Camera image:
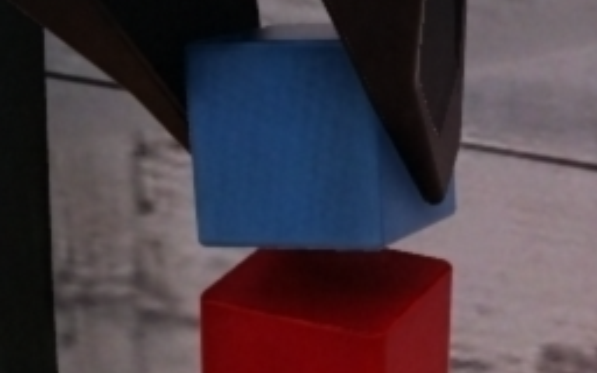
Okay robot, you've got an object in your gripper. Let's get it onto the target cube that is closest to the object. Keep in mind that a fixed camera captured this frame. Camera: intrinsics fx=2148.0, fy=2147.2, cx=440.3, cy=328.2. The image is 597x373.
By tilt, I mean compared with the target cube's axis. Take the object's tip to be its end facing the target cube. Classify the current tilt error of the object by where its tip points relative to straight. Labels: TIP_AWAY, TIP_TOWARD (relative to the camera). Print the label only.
TIP_TOWARD
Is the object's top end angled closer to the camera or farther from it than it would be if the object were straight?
It's angled farther from the camera.
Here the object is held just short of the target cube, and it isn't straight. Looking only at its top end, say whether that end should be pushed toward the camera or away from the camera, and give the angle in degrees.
Toward the camera, 13.6°
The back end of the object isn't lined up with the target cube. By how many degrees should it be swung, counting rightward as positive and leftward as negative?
+4.2°
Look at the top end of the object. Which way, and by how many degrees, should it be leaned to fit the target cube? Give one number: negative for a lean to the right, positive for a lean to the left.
-4.2°
